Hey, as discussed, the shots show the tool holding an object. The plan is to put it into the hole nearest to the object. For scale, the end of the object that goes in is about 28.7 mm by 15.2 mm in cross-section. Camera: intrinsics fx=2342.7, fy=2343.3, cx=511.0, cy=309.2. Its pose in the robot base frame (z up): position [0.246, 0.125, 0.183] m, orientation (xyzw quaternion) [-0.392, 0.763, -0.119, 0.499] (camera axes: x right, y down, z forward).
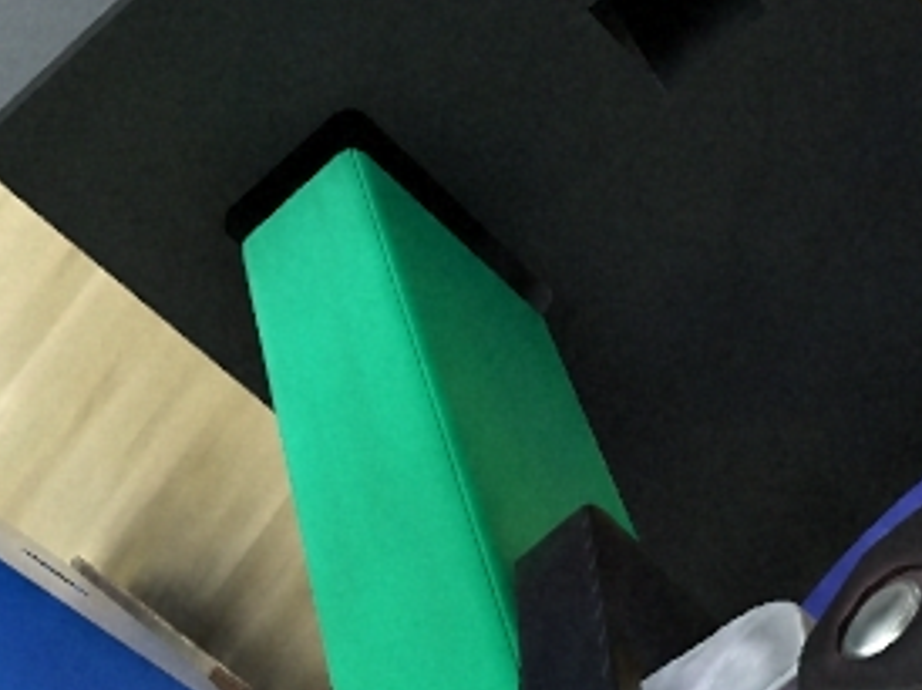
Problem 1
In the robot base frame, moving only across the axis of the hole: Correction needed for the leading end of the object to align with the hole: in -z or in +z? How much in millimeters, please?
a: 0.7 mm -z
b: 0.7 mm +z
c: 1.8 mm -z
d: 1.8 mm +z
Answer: c

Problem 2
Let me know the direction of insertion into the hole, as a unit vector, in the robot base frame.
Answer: [1.00, 0.00, 0.00]

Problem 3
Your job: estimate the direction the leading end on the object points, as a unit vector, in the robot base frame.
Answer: [1.00, 0.00, -0.01]

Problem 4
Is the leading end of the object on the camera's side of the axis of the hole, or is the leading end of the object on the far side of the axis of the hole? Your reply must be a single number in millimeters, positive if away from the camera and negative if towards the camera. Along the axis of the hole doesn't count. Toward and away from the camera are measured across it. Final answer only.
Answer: -1.9

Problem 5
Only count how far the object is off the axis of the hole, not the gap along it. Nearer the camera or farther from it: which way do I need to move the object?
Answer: Farther from it.

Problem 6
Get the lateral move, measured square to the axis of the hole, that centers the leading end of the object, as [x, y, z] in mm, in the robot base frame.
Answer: [0.0, 0.7, -1.8]

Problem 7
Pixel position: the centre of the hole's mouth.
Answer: [391, 262]

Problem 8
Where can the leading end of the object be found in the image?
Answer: [396, 288]

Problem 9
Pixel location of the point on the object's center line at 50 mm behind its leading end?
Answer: [494, 593]

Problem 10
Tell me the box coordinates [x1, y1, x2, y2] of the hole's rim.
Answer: [213, 99, 560, 412]

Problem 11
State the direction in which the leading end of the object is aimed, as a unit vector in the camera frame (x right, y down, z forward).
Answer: [-0.19, -0.47, 0.86]

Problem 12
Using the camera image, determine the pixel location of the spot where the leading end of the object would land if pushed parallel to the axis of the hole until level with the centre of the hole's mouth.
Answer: [383, 246]

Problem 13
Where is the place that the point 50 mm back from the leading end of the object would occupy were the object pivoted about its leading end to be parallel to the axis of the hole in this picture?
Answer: [496, 597]
